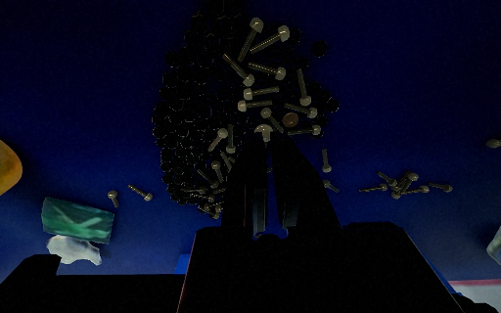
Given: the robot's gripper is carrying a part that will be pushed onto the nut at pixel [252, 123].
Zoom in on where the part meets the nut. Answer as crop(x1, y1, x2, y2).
crop(210, 70, 310, 170)
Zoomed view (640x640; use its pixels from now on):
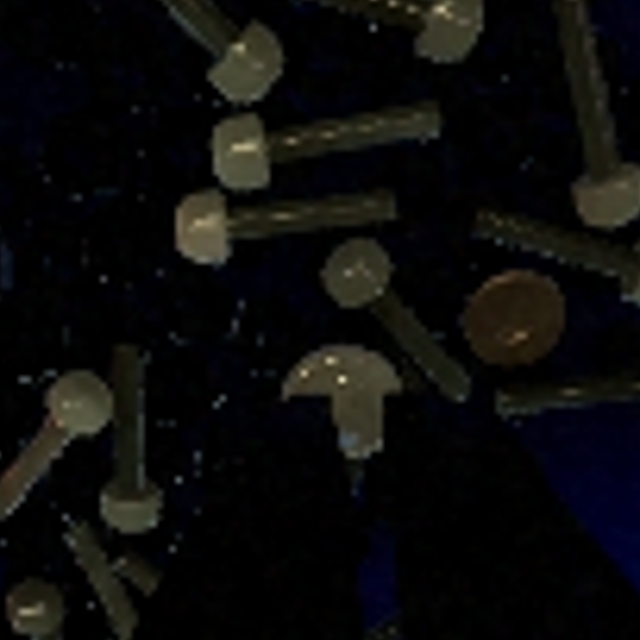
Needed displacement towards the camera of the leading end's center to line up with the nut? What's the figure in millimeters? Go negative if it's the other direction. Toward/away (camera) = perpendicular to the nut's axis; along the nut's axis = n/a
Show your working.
Leading end at x=340, y=399, nut at x=272, y=339
Gap along the axis ≈ 7.8 mm
Pushed straight on, it lands at x=334, y=364
Its miss has a component of 33.1 px further from the camera
Scale that way ≈ 9.16 px/mm
Offset = 33.1 / 9.16 = 3.6 mm
=> 3.6
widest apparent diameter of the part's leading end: 121 px
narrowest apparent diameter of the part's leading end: 106 px
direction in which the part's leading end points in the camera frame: [-0.02, -0.59, 0.81]
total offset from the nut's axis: 6.9 mm
